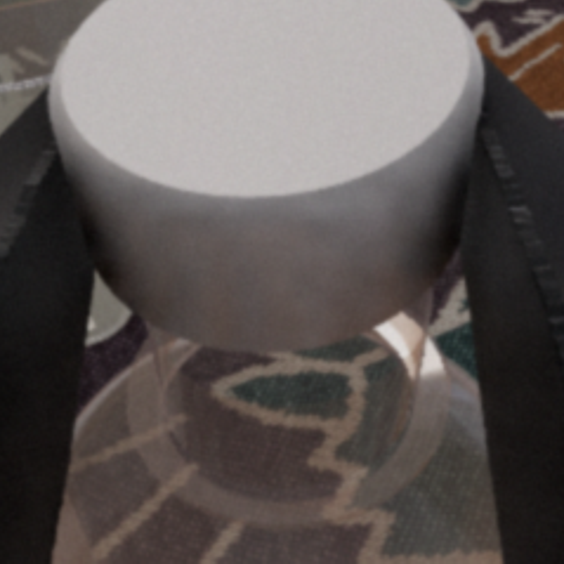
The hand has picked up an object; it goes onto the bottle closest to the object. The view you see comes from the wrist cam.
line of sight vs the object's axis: 44°
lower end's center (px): (273, 193)
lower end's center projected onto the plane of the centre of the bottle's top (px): (277, 408)
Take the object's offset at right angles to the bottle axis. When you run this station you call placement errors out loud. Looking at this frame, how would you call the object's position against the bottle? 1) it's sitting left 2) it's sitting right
1
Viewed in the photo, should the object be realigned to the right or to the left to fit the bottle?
Right
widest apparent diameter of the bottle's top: 326 px
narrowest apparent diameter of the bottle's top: 253 px
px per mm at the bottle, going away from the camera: 6.9
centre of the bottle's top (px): (289, 380)
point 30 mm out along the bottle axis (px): (289, 192)
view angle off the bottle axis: 35°
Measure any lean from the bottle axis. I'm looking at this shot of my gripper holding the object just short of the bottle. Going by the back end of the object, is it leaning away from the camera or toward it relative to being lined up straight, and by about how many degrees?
Toward the camera, 4°
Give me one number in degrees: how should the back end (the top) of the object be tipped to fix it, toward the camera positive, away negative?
-4°
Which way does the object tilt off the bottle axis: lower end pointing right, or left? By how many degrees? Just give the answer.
right, 1°
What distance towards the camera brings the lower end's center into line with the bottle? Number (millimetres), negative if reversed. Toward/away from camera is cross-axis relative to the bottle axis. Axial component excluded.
-3.9
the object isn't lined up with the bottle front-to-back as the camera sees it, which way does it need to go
back, away from the camera
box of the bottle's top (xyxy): [126, 266, 452, 520]
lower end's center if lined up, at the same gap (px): (289, 163)
